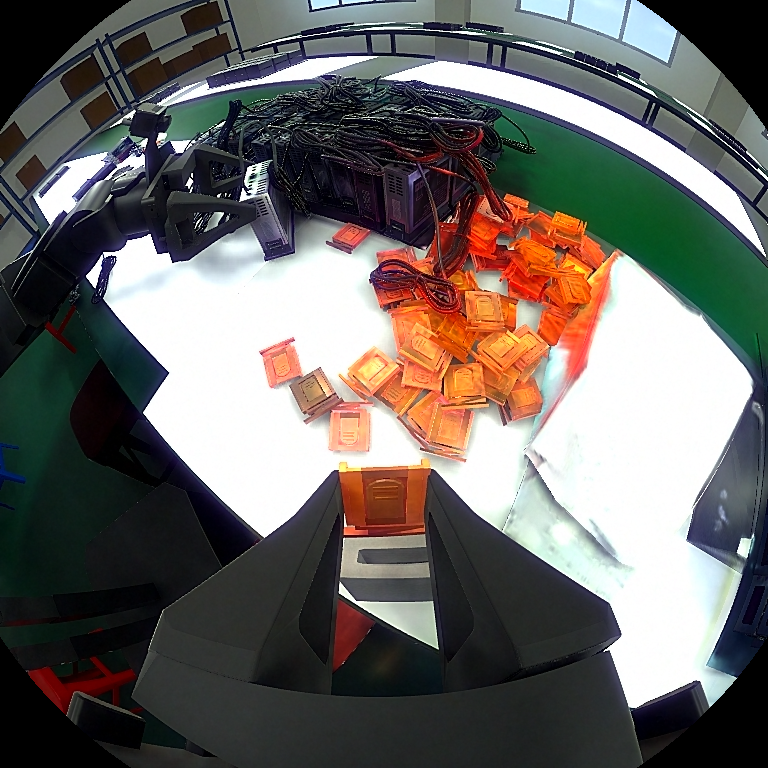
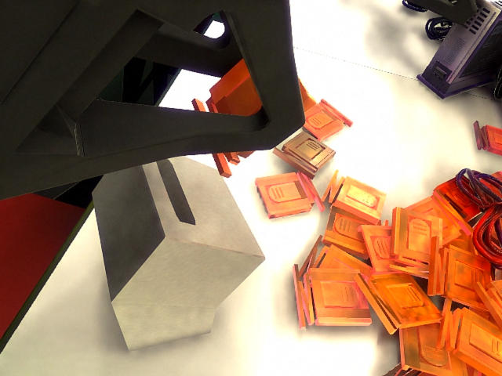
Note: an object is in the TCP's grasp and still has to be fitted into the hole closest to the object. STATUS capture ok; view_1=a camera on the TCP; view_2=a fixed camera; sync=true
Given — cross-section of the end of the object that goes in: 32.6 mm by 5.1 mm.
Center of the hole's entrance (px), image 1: (396, 556)
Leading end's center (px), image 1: (385, 532)
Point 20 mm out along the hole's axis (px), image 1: (387, 533)
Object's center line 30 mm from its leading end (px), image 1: (384, 479)
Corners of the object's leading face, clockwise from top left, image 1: (344, 529), (426, 526), (428, 534), (343, 537)
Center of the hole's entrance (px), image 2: (173, 187)
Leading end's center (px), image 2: (208, 137)
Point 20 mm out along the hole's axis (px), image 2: (205, 146)
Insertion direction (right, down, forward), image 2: [-0.62, 0.70, 0.35]
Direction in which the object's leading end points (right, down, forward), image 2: [-0.74, 0.54, 0.40]
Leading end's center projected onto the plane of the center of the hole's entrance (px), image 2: (170, 186)
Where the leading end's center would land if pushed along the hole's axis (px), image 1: (396, 559)

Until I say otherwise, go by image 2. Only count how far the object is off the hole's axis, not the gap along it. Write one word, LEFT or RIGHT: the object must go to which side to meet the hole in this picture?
RIGHT

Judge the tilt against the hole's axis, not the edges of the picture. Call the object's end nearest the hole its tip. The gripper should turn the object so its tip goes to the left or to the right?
So the tip goes to the right.

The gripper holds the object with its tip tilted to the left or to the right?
The tip is tilted to the left.

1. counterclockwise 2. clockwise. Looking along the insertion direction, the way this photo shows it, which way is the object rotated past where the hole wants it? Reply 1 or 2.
1

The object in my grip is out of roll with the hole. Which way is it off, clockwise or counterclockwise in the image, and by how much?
Counterclockwise, by 8°.

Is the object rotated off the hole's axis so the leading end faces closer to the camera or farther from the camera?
Farther

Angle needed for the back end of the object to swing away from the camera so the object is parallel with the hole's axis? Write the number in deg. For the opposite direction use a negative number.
6

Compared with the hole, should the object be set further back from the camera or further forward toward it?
Further back

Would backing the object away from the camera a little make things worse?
No
